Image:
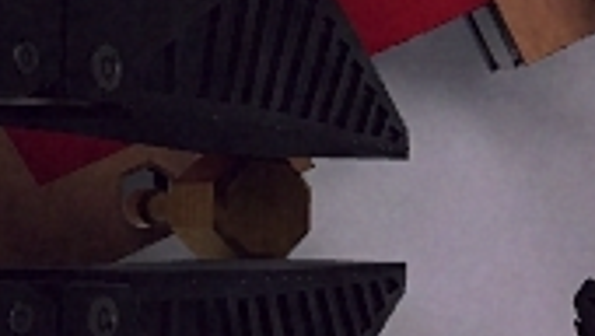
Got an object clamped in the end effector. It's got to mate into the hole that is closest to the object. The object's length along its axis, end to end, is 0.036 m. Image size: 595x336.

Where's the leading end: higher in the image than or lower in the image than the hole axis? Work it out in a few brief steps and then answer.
Leading end at [130, 207], hole at [148, 192]
Gap along the axis ≈ 4.3 mm
Pushed straight in, it lands at [128, 207]
Its miss has a component of 14.2 px toward the bottom of the picture
Scale that way ≈ 6.37 px/mm
Offset = 14.2 / 6.37 = 2.2 mm
=> lower
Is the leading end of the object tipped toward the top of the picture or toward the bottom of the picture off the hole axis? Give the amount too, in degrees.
1 deg down
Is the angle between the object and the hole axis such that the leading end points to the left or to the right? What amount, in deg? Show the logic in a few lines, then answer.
Leading end at [130, 207]
30 mm back along its center line: [241, 207]
If it were straight, that would be at [140, 214]
The difference has a component of 103.0 px to the right
At about 7.91 px/mm, that's 103.0 / 7.91 = 13.0 mm
Its back end leans asin(13.0 / 30) = 26° that way, so its leading end points to the left
=> 26 deg left
